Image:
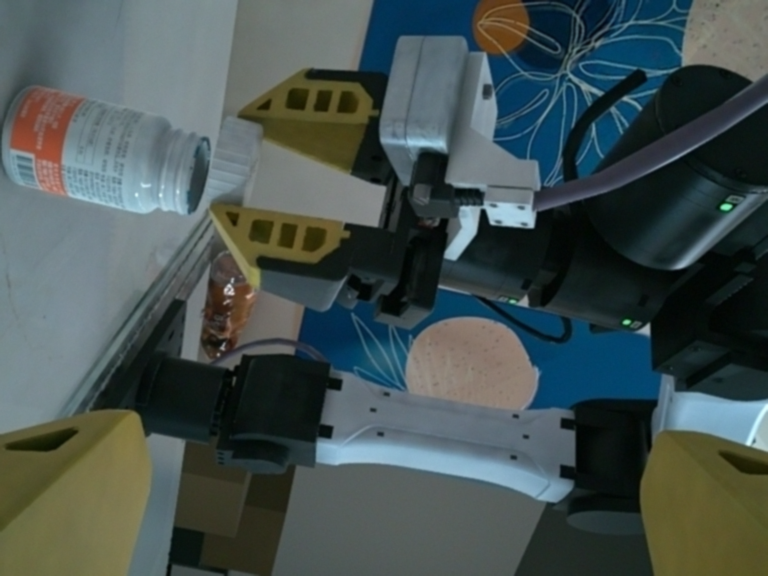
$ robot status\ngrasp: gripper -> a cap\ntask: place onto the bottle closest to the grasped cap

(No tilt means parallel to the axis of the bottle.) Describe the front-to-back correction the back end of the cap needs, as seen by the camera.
Leaning toward the camera
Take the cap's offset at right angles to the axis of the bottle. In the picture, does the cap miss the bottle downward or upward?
It misses upward in the picture.
